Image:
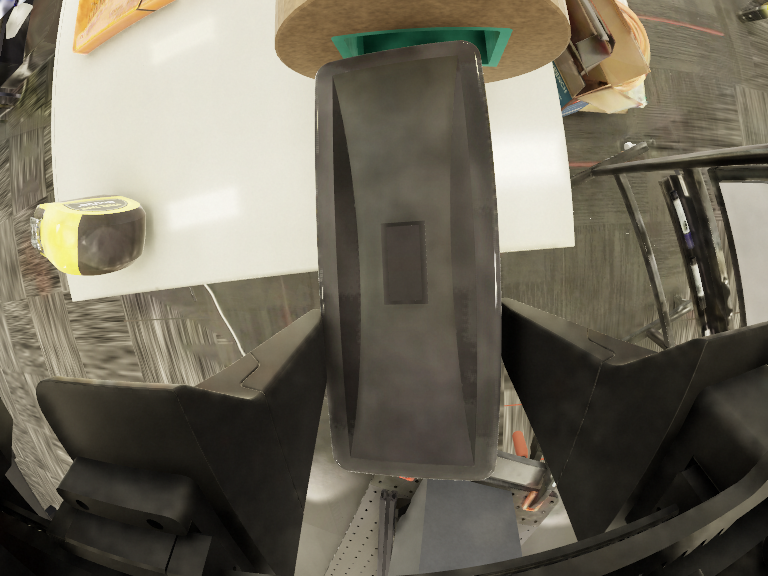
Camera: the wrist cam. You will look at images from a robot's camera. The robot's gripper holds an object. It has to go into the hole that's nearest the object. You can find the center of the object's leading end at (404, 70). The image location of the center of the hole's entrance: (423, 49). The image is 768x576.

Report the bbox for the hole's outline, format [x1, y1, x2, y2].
[342, 31, 503, 69]

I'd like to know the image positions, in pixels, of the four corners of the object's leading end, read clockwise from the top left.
(319, 61), (473, 36), (477, 84), (353, 99)

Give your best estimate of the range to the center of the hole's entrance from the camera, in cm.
13.6 cm

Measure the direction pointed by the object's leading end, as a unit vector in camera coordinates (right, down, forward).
[-0.05, -1.00, -0.06]

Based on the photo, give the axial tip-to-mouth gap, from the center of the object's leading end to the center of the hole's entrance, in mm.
11.1 mm

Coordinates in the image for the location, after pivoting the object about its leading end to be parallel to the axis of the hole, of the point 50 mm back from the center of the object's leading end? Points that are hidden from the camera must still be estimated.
(413, 223)

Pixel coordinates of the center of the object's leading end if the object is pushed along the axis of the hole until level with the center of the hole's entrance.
(402, 40)

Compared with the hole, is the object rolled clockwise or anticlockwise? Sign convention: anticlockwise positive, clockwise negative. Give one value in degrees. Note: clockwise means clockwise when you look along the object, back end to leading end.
8

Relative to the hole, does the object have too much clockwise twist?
No.

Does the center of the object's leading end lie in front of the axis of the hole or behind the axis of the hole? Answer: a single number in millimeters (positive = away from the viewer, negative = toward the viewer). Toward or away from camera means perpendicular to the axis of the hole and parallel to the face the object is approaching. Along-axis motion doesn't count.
-8.8

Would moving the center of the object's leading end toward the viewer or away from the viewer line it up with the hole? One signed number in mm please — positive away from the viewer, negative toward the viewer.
8.8

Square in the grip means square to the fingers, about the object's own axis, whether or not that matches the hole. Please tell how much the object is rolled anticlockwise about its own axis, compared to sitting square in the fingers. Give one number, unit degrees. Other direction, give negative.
17

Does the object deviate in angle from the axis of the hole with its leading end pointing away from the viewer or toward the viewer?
Away

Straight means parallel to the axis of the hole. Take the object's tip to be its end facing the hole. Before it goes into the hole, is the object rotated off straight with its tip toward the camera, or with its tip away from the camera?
It's rotated with its tip away from the camera.

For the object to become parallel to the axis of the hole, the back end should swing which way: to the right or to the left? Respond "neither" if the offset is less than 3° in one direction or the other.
neither

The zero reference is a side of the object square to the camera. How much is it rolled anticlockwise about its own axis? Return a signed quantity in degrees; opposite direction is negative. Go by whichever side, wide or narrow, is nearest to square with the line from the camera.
10
